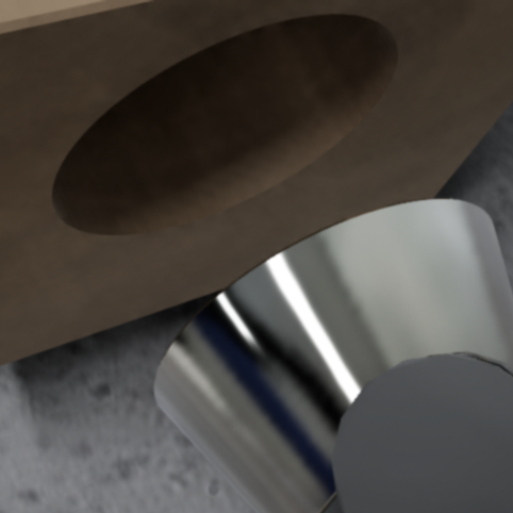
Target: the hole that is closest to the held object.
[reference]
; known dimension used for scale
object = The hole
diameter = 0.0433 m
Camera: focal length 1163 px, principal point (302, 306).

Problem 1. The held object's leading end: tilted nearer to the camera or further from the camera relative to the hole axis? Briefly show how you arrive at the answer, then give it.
If it were straight, the held object would be seen about 77° from end-on
It's seen about 68° from end-on
Its rear end leans 77 - 68 = 9° nearer to the camera, so its leading end points further from the camera
Answer: Further
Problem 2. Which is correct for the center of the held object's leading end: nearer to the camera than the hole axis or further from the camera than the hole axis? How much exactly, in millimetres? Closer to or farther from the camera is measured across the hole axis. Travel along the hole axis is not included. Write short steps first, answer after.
Leading end at (328, 319), hole at (230, 135)
Gap along the axis ≈ 24.5 mm
Pushed straight in, it lands at (234, 134)
Its miss has a component of 1.1 px further from the camera
Scale that way ≈ 3.47 px/mm
Offset = 1.1 / 3.47 = 0.3 mm
Answer: Further, 0.3 mm
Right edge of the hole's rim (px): (398, 49)
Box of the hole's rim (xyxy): [52, 14, 396, 235]
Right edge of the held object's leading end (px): (493, 228)
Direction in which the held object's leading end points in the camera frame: [-0.44, -0.80, 0.40]
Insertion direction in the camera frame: [-0.44, -0.87, 0.25]
